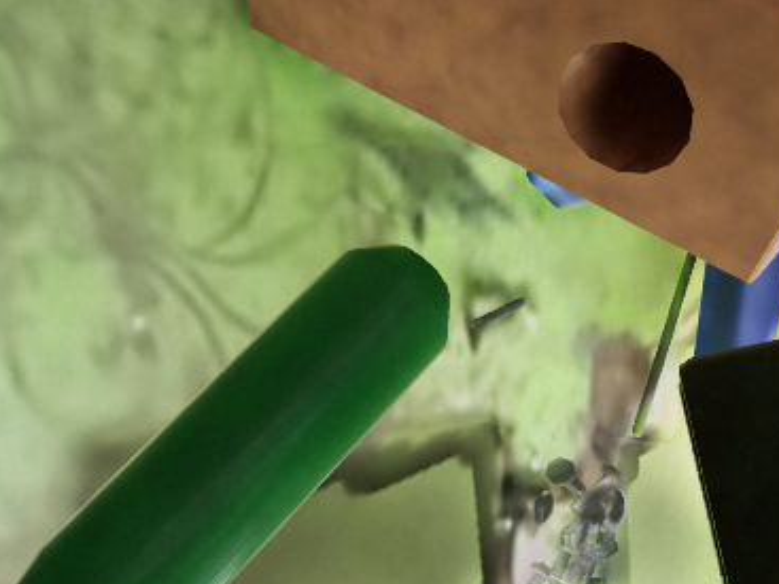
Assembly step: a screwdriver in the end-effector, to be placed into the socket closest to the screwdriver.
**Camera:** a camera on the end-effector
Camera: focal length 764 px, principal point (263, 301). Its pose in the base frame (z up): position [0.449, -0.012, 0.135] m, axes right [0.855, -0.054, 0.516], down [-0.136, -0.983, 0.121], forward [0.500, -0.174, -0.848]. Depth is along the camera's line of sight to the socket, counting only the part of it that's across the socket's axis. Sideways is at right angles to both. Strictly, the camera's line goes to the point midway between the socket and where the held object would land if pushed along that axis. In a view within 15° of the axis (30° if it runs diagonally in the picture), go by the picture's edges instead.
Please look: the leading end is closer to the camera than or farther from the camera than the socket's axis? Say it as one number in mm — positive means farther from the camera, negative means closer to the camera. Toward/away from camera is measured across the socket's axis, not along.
+8.1

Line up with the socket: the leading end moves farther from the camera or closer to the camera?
Closer

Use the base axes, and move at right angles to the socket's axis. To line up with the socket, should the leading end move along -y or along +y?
+y

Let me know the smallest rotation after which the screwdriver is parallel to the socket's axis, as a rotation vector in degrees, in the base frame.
[-1, 2, -6]

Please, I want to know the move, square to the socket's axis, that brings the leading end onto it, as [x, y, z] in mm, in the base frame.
[-1.5, 2.9, 7.5]

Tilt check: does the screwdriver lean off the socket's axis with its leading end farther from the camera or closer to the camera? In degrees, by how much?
5° closer

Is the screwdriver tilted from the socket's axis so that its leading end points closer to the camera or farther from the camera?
Closer

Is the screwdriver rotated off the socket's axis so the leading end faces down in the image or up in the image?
Up
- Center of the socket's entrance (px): (620, 110)
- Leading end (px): (417, 275)
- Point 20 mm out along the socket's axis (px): (526, 193)
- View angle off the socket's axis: 42°
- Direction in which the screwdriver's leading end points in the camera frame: [0.70, -0.66, 0.28]
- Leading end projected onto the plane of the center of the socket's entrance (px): (577, 137)
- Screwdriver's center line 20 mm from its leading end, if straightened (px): (301, 376)
